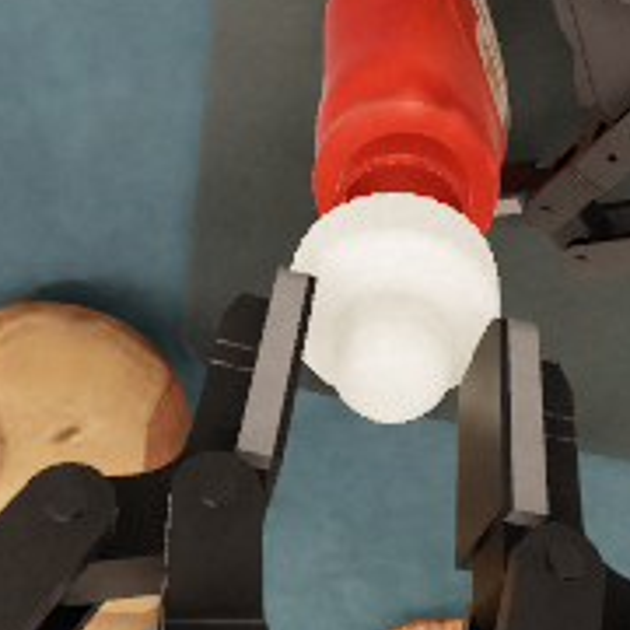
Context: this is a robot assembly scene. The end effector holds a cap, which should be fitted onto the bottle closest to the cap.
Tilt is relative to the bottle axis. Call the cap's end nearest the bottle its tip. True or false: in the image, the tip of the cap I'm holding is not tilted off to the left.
False

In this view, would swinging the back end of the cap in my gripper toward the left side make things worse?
No

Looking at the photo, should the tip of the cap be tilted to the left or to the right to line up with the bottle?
To the right.
